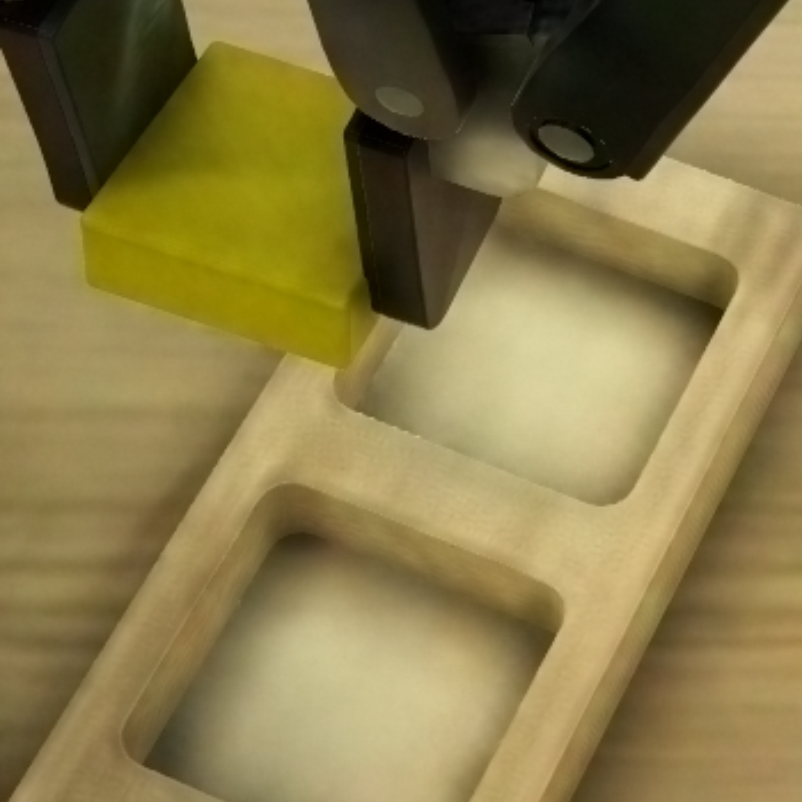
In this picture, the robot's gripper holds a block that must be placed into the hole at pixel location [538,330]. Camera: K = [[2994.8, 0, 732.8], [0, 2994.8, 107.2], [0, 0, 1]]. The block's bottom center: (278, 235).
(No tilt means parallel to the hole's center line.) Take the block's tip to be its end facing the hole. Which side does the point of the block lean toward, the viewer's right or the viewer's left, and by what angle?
The viewer's left, 5°
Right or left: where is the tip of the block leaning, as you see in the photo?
left
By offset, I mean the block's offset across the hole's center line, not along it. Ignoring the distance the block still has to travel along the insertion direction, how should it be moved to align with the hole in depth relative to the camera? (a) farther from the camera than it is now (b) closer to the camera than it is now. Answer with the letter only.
a
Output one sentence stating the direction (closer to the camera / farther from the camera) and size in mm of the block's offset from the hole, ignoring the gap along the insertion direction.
The block is 7.6 mm closer to the camera.
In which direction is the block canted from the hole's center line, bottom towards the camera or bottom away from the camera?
towards
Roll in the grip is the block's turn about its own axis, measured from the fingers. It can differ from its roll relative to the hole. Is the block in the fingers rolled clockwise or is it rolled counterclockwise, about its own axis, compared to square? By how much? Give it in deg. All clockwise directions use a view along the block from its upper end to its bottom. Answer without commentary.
2° counterclockwise
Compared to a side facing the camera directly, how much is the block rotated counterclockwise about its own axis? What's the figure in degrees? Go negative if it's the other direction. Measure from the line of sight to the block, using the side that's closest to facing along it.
-27
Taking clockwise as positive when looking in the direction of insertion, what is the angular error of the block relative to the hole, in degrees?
-3°
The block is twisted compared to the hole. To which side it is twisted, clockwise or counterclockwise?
Counterclockwise
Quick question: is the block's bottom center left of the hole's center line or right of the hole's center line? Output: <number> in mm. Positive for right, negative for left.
-28.8
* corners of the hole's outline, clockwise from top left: (465, 160), (749, 266), (618, 515), (320, 397)
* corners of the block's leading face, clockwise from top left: (215, 104), (466, 184), (347, 377), (81, 288)
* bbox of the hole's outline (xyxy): [320, 160, 749, 515]
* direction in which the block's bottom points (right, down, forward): [-0.09, 0.73, 0.68]
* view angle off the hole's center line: 33°
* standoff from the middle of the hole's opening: 37.2 mm
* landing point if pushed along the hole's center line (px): (309, 411)
